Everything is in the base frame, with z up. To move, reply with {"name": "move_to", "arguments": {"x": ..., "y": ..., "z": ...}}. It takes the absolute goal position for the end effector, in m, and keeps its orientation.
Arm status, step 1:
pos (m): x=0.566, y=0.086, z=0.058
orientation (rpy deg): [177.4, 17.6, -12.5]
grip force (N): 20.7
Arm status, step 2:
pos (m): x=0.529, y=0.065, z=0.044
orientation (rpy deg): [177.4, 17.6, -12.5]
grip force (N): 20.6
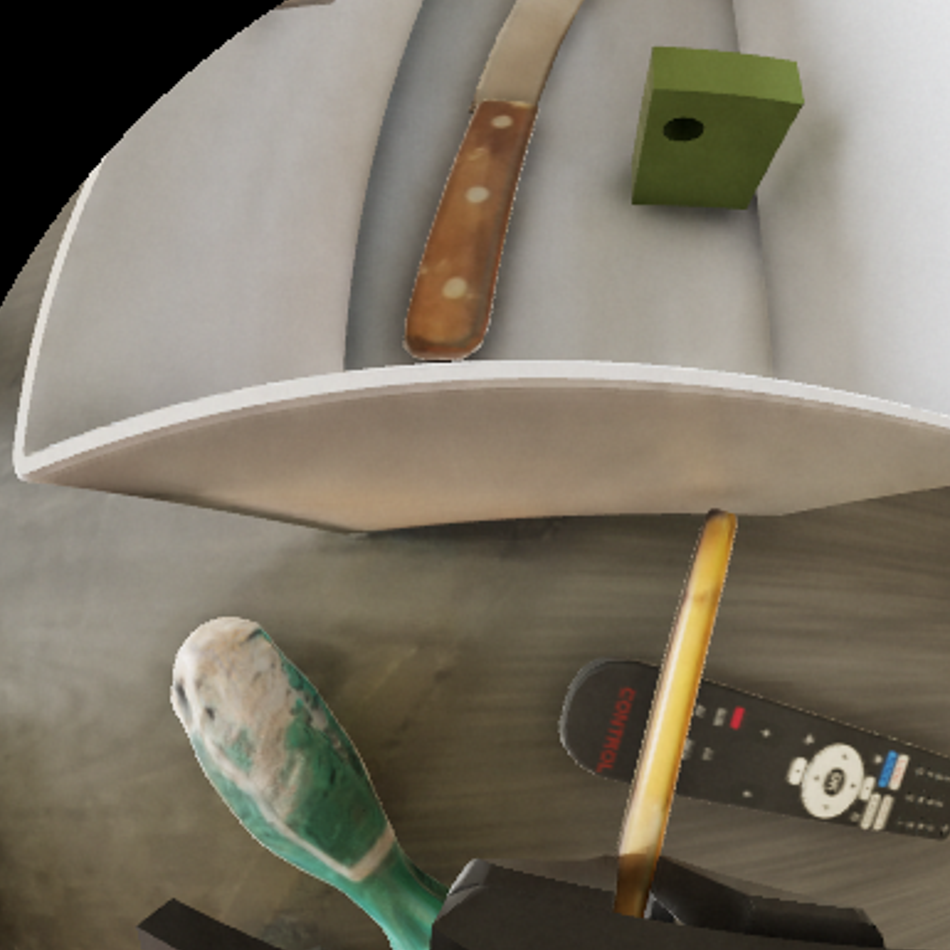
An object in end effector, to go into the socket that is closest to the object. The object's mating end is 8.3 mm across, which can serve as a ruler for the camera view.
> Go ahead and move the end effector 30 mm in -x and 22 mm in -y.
{"name": "move_to", "arguments": {"x": 0.499, "y": 0.043, "z": 0.044}}

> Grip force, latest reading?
20.6 N
